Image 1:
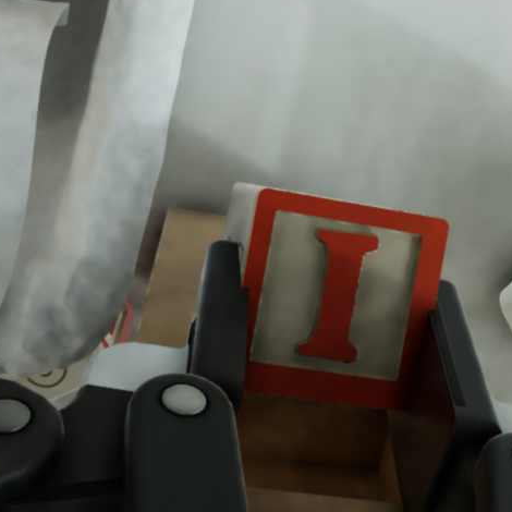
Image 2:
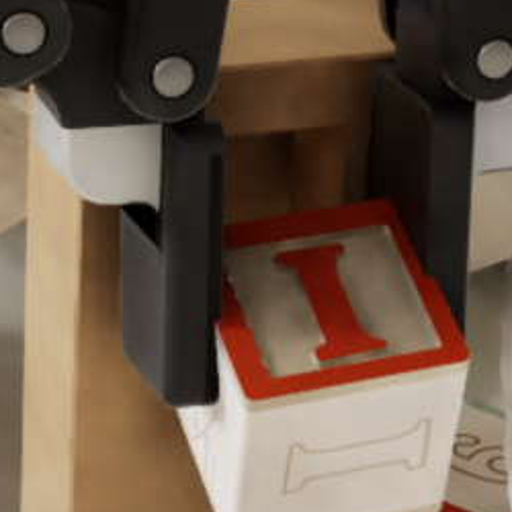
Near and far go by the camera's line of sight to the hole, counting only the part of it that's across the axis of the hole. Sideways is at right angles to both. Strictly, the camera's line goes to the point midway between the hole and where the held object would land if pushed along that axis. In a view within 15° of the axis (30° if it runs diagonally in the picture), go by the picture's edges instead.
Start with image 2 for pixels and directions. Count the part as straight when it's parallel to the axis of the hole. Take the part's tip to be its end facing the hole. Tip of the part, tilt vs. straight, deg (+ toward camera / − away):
14°
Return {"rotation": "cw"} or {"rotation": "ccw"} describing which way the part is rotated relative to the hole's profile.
{"rotation": "ccw"}
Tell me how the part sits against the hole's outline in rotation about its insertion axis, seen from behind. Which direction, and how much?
Counterclockwise, 6 degrees
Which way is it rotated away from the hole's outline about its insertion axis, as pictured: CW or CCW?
CCW
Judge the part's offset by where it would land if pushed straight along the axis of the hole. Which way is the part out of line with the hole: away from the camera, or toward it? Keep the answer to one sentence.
It is out of line away from the camera.
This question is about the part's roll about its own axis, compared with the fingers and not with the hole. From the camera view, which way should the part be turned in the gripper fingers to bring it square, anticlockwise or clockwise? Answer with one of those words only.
clockwise
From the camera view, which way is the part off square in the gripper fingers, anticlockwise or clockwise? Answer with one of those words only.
anticlockwise
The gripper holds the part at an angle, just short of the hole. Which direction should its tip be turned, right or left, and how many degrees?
Left, 12 degrees
